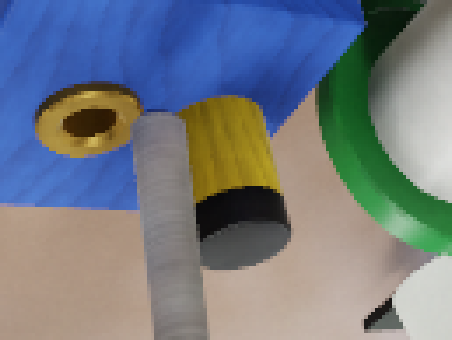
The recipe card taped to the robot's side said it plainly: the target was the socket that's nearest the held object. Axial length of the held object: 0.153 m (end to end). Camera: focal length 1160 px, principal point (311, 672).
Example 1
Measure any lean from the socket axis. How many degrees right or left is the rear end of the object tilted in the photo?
6.9° left.
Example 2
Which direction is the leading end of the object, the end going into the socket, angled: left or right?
right
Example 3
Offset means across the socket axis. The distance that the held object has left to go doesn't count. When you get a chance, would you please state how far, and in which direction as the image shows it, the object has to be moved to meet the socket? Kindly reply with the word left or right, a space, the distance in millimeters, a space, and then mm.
left 9.9 mm
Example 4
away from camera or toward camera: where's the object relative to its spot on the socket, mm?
toward camera, 9.6 mm
